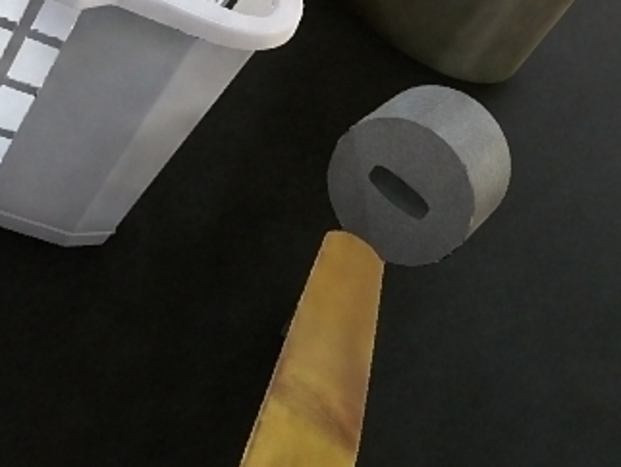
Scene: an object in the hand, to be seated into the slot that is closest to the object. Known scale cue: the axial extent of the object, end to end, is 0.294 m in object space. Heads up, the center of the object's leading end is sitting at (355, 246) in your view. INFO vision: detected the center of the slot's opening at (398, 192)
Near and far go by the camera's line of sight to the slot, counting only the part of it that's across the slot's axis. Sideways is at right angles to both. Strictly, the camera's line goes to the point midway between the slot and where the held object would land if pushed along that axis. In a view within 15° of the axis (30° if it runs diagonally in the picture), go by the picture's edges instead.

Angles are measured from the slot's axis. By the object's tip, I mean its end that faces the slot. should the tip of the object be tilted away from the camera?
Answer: no
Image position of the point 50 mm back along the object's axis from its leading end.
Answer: (337, 306)
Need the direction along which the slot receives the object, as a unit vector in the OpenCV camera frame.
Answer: [0.44, -0.37, 0.82]
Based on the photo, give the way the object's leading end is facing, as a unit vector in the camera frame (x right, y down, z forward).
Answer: [0.10, -0.30, 0.95]
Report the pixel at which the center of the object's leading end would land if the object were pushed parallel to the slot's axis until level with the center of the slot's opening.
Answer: (401, 206)
